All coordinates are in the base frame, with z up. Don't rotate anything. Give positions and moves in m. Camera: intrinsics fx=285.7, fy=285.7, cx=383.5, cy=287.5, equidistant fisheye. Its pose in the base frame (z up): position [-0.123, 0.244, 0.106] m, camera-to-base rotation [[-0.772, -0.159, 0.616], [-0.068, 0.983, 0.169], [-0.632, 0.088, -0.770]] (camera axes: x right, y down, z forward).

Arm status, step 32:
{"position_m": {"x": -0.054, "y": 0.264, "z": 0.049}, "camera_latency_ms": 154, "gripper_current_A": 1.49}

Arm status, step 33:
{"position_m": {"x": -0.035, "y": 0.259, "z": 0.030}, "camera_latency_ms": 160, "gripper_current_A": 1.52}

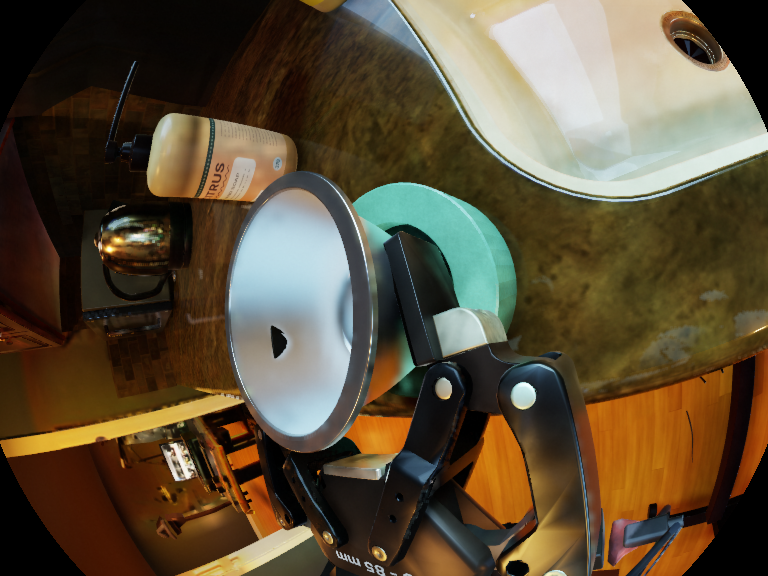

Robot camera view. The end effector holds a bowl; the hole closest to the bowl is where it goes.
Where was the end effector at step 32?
{"x": -0.054, "y": 0.264, "z": 0.049}
